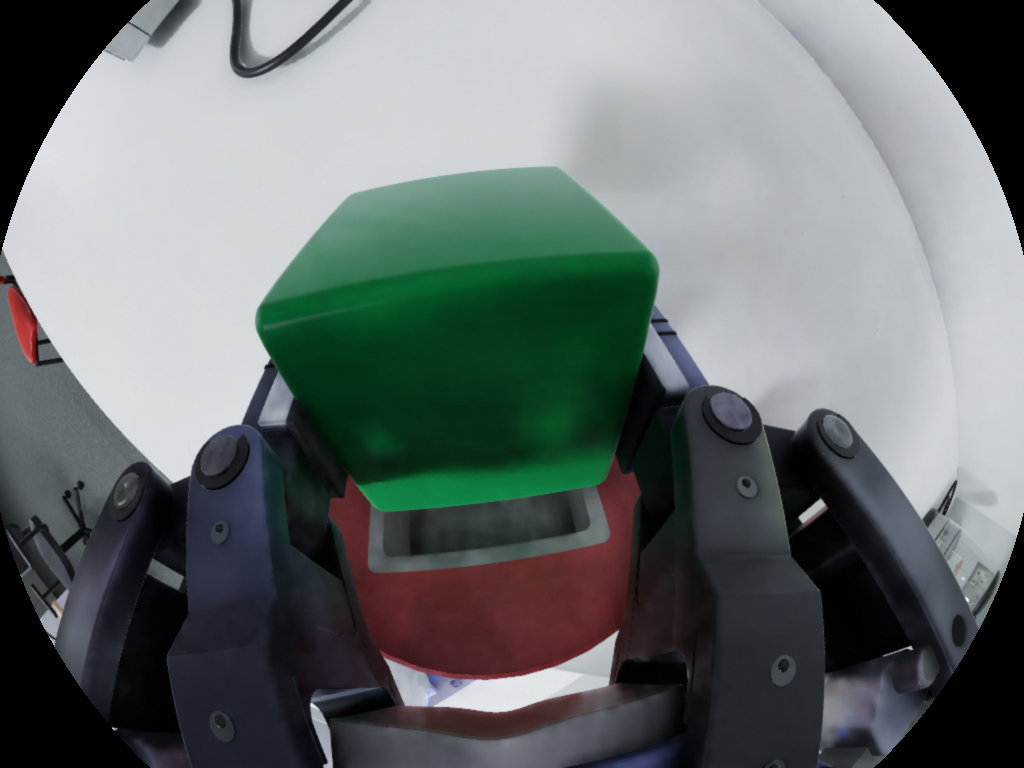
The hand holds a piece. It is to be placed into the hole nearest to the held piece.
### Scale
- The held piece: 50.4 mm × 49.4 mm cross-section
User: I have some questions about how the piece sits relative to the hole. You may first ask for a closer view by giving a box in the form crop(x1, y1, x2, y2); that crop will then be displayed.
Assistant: crop(220, 180, 720, 680)
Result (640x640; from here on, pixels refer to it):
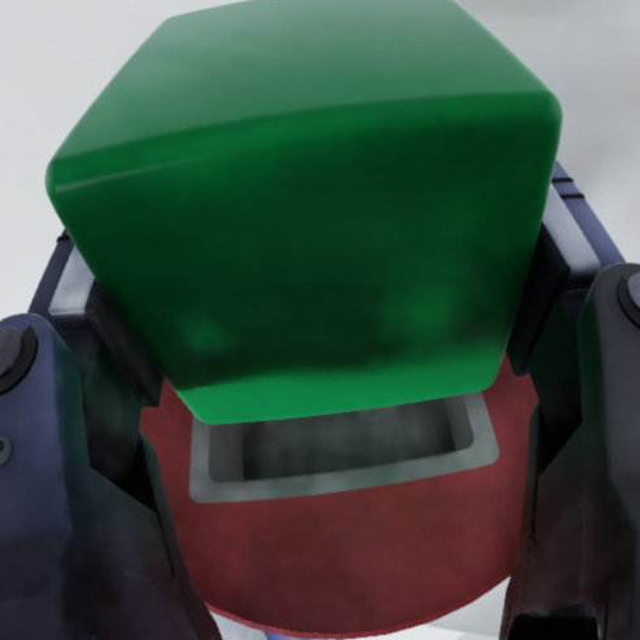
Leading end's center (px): (335, 297)
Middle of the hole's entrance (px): (328, 355)
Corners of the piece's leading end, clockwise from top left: (224, 227), (433, 201), (496, 392), (200, 429)
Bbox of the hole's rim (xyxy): [208, 252, 478, 482]
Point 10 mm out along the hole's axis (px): (321, 326)
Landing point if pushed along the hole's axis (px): (343, 338)
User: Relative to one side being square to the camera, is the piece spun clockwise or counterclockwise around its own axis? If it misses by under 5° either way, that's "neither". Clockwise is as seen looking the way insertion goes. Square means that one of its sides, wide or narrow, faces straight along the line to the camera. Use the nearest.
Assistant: neither
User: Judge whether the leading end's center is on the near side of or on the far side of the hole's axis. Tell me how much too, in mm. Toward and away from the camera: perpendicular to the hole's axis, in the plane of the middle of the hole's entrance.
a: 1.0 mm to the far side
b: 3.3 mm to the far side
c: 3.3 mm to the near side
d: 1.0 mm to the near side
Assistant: b
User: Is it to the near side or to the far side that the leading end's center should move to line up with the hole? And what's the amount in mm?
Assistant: Near side, 3.3 mm
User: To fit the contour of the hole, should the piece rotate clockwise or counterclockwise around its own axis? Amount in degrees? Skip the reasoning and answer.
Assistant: Counterclockwise, 1°
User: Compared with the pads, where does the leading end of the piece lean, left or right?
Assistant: Right
